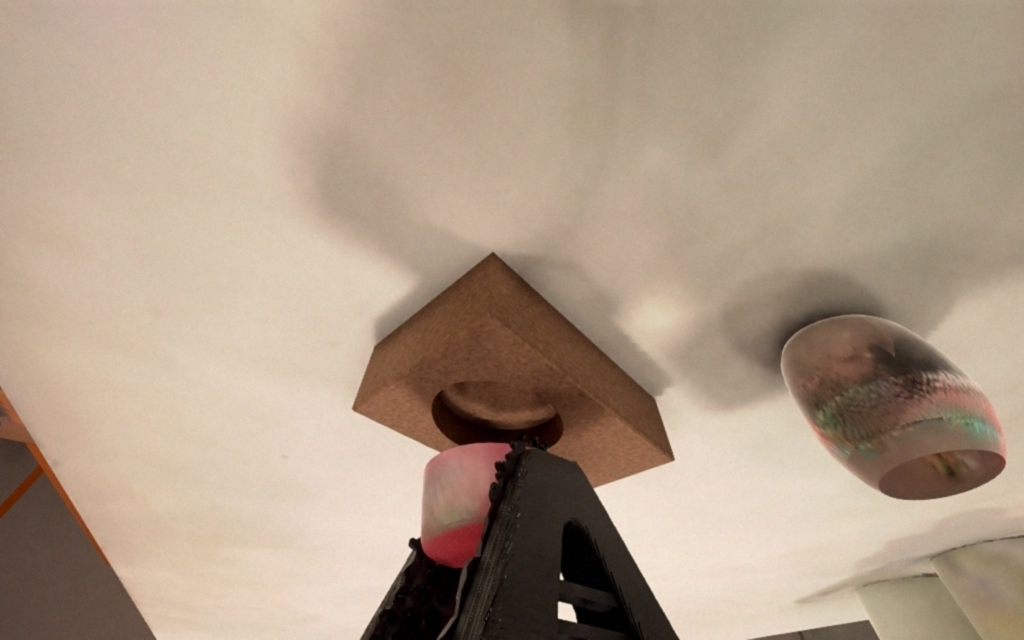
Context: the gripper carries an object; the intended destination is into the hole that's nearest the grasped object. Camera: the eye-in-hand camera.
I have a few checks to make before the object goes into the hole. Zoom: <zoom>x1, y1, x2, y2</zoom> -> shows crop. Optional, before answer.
<zoom>340, 320, 600, 580</zoom>
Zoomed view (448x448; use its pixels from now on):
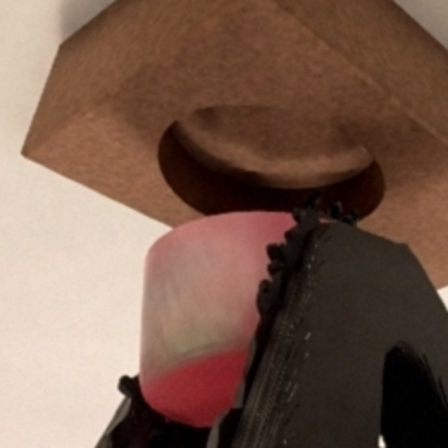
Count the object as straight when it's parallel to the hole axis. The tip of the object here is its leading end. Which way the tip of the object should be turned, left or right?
It should be turned to the right.
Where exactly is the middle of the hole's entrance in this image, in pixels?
x=270, y=178
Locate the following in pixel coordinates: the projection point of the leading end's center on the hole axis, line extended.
x=267, y=271
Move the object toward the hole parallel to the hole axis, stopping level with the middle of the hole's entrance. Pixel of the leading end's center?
x=270, y=180
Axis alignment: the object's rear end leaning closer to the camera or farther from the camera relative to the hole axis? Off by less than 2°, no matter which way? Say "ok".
ok
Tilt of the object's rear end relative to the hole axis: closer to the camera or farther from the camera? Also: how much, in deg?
0.3° farther
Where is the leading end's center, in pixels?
x=267, y=272
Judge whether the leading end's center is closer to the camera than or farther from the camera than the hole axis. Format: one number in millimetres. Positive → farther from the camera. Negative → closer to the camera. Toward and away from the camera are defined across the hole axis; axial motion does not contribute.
0.4
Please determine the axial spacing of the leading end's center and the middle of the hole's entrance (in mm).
13.5
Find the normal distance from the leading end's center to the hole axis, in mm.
0.4
